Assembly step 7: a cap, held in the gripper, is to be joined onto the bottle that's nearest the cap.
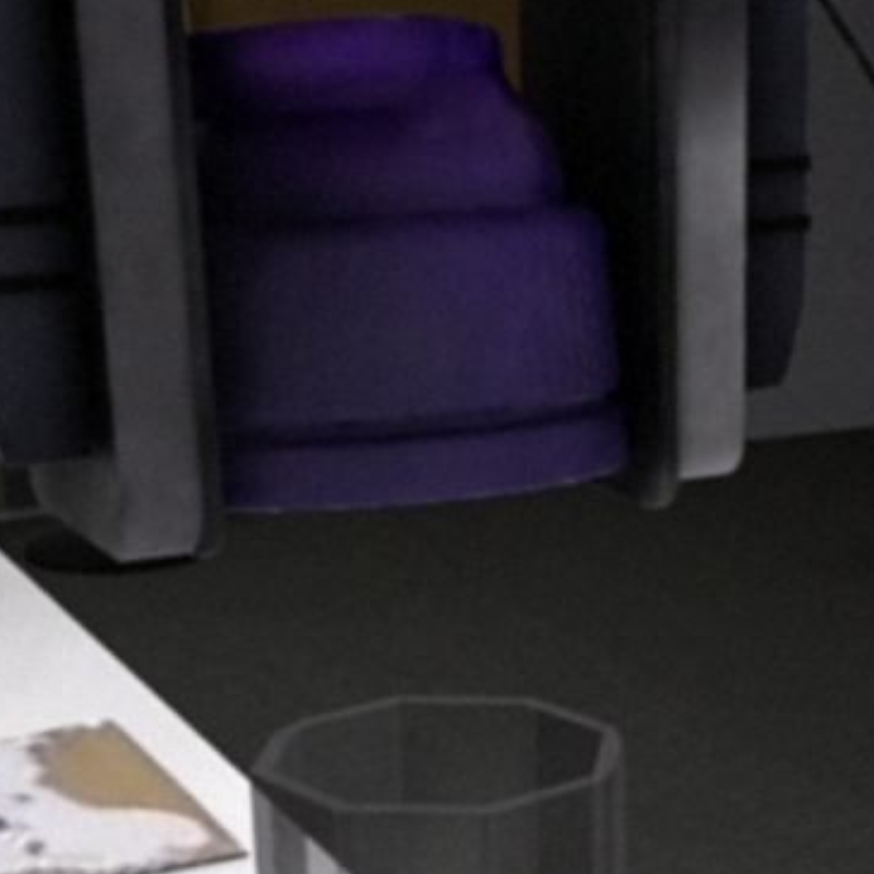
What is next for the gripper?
Swing the cap's back end 3° right and 7° toward the camera, pivoting on its leading end. Move the cap 2.8 mm right and 1.5 mm away from the camera. Then guide it straight on.
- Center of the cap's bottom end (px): (387, 481)
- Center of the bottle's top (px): (439, 749)
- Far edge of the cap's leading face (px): (390, 459)
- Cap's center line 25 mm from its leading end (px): (350, 88)
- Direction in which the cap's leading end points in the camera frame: [0.07, 0.96, 0.26]
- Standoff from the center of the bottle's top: 19.5 mm
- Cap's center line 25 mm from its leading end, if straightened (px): (371, 88)
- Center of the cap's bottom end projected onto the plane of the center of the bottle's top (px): (399, 757)
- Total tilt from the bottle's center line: 8°
